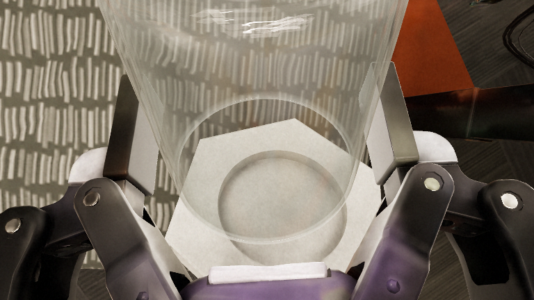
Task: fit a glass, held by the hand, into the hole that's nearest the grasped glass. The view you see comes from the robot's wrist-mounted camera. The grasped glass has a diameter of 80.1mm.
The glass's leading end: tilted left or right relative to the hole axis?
Right
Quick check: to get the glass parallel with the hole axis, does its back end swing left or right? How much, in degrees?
7.8° right
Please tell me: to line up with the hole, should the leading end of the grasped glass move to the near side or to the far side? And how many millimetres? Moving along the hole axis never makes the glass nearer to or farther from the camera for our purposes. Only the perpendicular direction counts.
17.7 mm to the far side
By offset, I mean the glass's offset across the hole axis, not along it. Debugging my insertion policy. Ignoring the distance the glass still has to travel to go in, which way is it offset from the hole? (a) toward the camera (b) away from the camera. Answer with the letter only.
a
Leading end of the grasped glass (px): (264, 159)
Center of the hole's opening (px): (283, 202)
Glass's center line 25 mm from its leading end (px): (262, 122)
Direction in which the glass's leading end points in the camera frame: [0.02, 0.60, 0.80]
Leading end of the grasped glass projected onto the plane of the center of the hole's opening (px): (252, 220)
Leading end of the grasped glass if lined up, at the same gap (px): (304, 138)
